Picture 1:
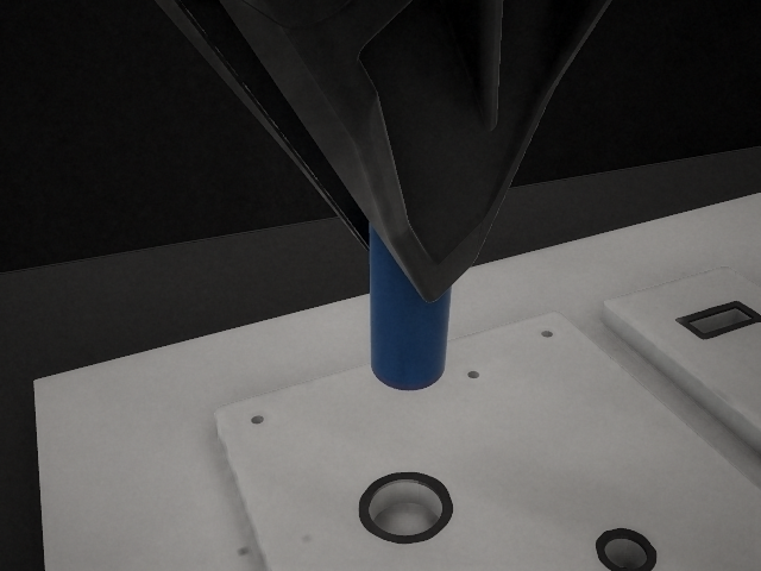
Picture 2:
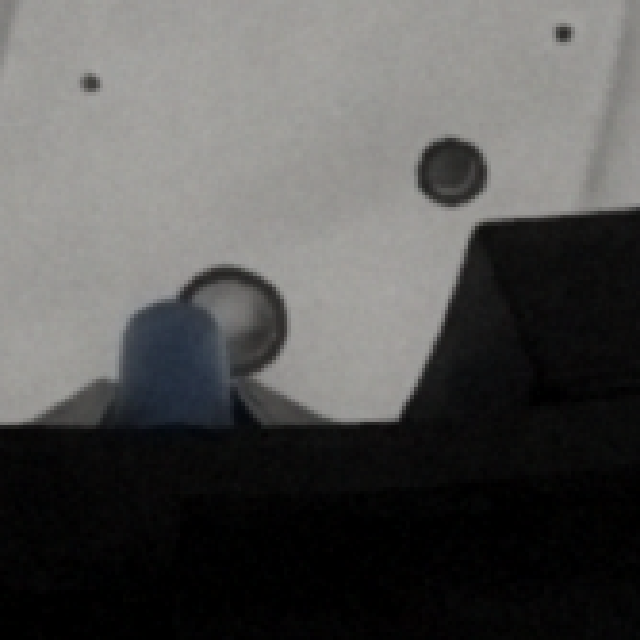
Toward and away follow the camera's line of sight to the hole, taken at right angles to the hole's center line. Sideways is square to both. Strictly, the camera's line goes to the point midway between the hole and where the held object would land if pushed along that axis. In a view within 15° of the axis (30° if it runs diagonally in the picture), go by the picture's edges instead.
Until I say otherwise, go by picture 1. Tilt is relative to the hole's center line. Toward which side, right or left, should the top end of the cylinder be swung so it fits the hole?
left
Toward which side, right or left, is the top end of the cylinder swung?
right
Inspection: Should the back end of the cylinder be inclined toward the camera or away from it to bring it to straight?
The back end should be inclined 10° away from the camera.
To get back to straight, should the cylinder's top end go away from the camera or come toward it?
Away
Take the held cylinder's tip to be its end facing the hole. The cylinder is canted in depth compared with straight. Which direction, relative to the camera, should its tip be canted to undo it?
Toward the camera
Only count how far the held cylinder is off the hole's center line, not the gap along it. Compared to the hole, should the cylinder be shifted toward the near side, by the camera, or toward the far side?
Toward the near side, 7.1 mm.
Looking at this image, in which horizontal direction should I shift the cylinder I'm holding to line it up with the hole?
To the left.
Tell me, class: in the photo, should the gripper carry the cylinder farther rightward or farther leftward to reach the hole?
It should carry it farther leftward.
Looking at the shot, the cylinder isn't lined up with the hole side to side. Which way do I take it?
Left
